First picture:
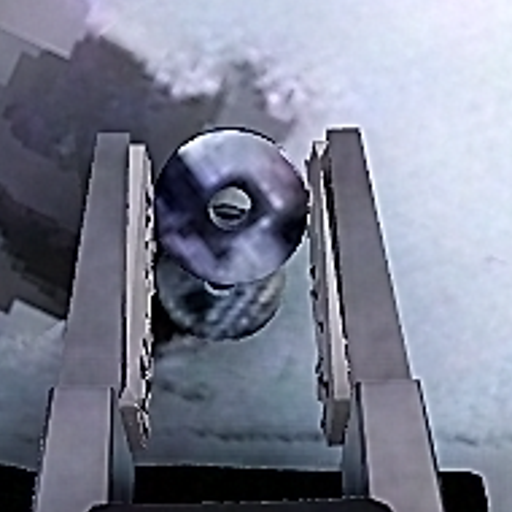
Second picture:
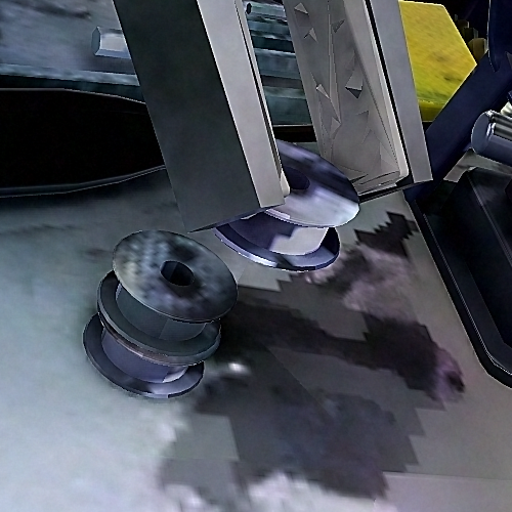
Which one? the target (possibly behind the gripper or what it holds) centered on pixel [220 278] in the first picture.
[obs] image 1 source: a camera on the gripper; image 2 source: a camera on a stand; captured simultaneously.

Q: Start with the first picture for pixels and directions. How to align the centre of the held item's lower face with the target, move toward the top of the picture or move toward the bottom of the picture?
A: Down
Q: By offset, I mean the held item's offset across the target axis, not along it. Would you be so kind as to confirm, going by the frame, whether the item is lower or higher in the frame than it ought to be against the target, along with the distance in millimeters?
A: Higher, 14.0 mm
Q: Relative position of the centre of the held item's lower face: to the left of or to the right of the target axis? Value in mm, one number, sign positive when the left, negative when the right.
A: -1.6
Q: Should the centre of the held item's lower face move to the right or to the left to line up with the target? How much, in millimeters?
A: Left, 1.6 mm
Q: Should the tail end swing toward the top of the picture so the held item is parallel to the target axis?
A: Yes
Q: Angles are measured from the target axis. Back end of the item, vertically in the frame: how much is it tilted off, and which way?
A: 5°, down
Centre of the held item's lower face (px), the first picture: (230, 200)
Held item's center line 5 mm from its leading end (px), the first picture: (230, 205)
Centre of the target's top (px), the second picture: (177, 273)
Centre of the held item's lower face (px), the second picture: (270, 227)
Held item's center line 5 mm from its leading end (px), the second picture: (281, 200)
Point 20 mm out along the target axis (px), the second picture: (220, 181)
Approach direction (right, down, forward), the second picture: [-0.43, 0.68, 0.60]
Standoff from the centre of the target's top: 23.2 mm
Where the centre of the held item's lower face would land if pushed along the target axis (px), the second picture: (215, 334)
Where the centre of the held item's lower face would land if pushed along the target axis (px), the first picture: (230, 196)
